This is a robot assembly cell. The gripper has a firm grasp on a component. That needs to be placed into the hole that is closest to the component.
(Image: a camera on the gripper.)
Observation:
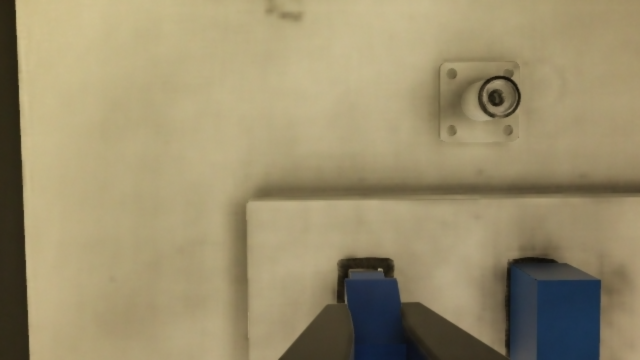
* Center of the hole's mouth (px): [365, 313]
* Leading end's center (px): [366, 315]
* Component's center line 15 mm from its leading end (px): [373, 345]
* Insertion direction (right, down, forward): [-0.01, -0.06, 1.00]
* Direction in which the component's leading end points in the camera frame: [-0.01, -0.13, 0.99]
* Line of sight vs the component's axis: 20.2°
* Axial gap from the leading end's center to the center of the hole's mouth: 7.6 mm
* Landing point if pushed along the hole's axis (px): [363, 305]
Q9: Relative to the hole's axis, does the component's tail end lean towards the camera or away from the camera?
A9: Away
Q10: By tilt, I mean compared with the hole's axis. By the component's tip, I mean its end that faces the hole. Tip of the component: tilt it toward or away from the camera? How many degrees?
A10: Away, 3.5°
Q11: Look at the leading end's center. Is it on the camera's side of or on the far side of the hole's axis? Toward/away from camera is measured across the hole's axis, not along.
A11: Camera's side
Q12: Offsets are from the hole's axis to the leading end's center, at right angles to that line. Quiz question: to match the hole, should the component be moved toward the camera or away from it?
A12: Away from it
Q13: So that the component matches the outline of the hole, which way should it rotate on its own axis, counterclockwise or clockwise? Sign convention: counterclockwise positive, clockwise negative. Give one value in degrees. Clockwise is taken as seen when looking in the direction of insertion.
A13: -0.4
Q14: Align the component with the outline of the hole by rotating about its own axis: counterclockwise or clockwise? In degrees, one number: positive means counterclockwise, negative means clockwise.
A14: -0.4
